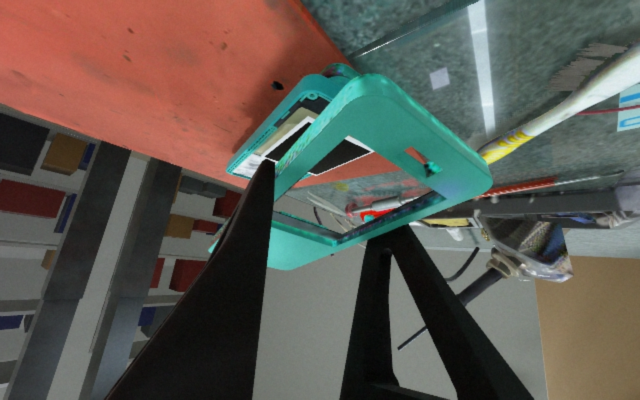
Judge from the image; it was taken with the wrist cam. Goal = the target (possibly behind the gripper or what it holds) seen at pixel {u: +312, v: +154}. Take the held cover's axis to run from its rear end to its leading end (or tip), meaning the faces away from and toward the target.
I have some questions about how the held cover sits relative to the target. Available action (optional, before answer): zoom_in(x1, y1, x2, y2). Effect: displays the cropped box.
zoom_in(170, 0, 530, 360)
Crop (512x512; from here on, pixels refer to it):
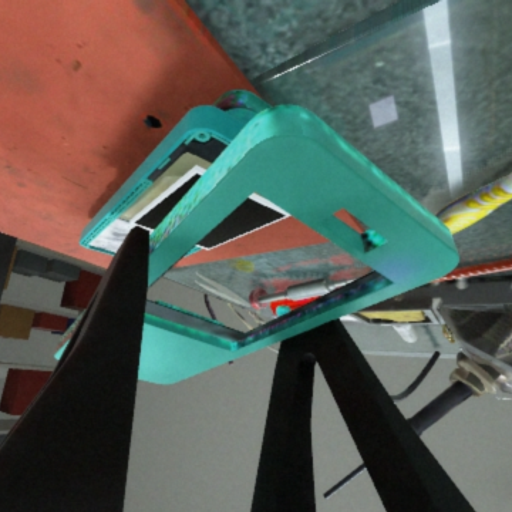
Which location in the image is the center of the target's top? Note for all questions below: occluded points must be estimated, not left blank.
[203, 220]
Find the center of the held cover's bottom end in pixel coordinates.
[188, 303]
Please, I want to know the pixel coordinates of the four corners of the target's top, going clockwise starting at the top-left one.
[128, 224], [195, 169], [292, 215], [208, 251]
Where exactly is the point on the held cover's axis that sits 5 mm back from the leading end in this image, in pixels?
[186, 318]
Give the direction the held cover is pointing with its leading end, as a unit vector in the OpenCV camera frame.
[0.06, -0.85, 0.52]
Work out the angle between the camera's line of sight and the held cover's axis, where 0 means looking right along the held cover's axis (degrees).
62 degrees
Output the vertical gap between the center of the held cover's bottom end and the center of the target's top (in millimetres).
37 mm
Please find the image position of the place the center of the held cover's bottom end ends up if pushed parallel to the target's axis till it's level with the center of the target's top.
[202, 195]
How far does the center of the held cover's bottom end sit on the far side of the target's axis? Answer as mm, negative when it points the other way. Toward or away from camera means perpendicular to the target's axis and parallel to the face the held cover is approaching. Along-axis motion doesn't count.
-19
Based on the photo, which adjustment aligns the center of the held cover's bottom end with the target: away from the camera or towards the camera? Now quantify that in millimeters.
Away, 19 mm
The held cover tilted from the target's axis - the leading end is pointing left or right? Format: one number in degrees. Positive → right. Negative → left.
-1
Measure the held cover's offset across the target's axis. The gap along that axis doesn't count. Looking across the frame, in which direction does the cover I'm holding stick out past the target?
To the left.
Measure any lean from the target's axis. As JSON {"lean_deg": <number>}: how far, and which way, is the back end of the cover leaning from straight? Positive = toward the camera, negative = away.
{"lean_deg": 17}
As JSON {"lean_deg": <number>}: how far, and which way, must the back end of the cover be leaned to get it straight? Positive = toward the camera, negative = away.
{"lean_deg": -17}
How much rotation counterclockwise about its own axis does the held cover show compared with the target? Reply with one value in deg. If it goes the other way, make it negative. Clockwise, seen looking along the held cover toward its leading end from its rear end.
1
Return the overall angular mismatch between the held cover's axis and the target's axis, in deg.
17 degrees
